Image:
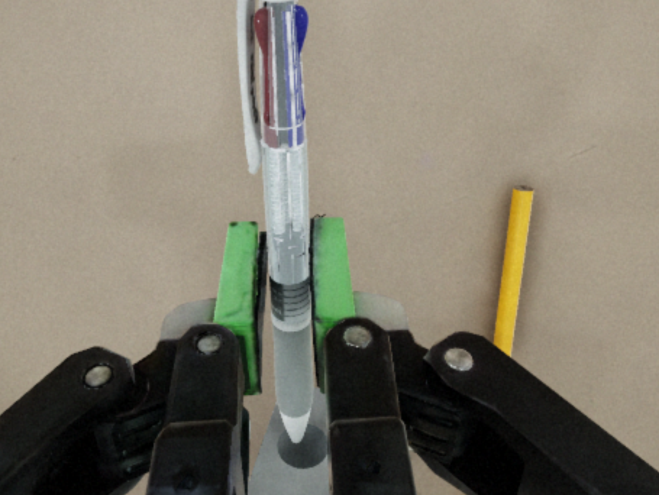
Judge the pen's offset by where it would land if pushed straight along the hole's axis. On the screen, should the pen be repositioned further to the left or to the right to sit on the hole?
It should be repositioned further to the right.
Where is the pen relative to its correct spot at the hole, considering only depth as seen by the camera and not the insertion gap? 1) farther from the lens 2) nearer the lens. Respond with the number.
1
